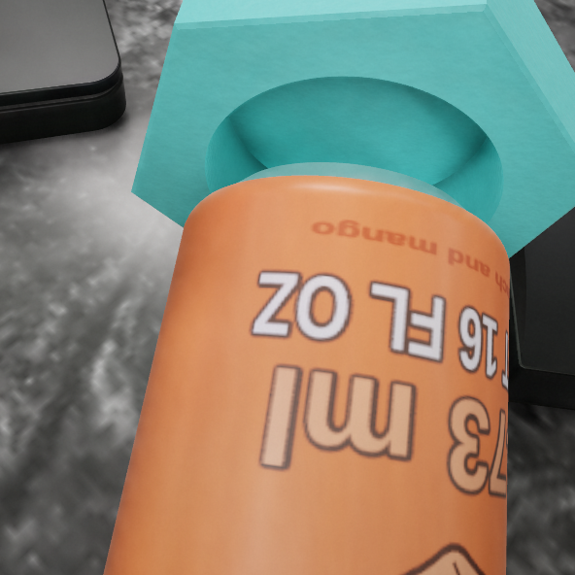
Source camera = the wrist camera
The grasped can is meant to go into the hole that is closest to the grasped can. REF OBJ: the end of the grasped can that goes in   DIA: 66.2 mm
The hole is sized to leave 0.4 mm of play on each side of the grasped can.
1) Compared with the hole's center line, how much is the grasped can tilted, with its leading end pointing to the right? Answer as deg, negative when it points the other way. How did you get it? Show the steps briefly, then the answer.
Leading end at [348, 216]
50 mm back along its center line: [317, 467]
If it were straight, that would be at [327, 457]
The difference has a component of 9.0 px to the left
At about 5.74 px/mm, that's 9.0 / 5.74 = 1.6 mm
Its back end leans asin(1.6 / 50) = 2° that way, so its leading end points to the right
Answer: 2
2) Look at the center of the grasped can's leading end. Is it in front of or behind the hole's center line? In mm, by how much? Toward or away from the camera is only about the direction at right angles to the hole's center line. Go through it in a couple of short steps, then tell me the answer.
Leading end at [348, 216], hole at [350, 191]
Gap along the axis ≈ 10.0 mm
Pushed straight in, it lands at [351, 181]
Its miss has a component of 10.0 px toward the viewer
Scale that way ≈ 2.83 px/mm
Offset = 10.0 / 2.83 = 3.5 mm
Answer: In front, 3.5 mm
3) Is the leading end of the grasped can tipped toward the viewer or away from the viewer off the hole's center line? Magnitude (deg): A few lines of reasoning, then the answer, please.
If it were straight, the grasped can would be seen about 53° from end-on
It's seen about 67° from end-on
Its back end leans 67 - 53 = 14° away from the viewer, so its leading end points toward the viewer
Answer: Toward, 14 deg
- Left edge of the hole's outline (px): [205, 178]
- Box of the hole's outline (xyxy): [204, 76, 502, 269]
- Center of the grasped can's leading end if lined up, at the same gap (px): [347, 226]
